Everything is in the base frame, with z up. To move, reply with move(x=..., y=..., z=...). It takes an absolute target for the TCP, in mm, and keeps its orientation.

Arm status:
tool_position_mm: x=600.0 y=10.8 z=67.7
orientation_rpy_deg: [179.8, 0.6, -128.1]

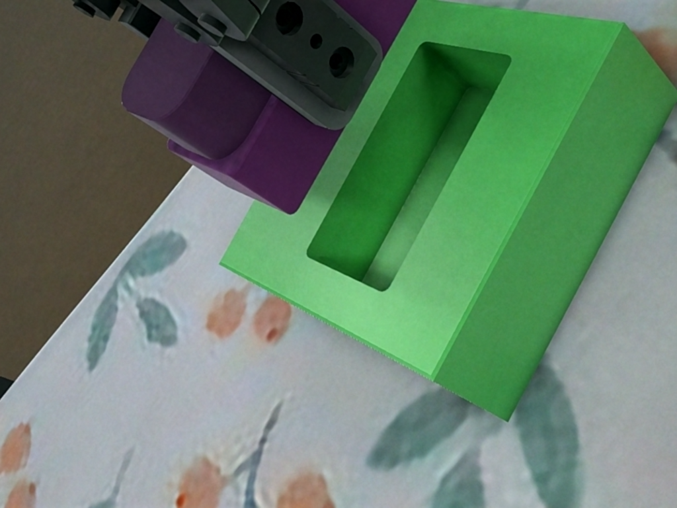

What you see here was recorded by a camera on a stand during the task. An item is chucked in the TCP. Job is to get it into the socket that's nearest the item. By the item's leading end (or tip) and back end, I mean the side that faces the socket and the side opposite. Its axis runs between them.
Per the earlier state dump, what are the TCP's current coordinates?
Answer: x=600.0 y=10.8 z=67.7
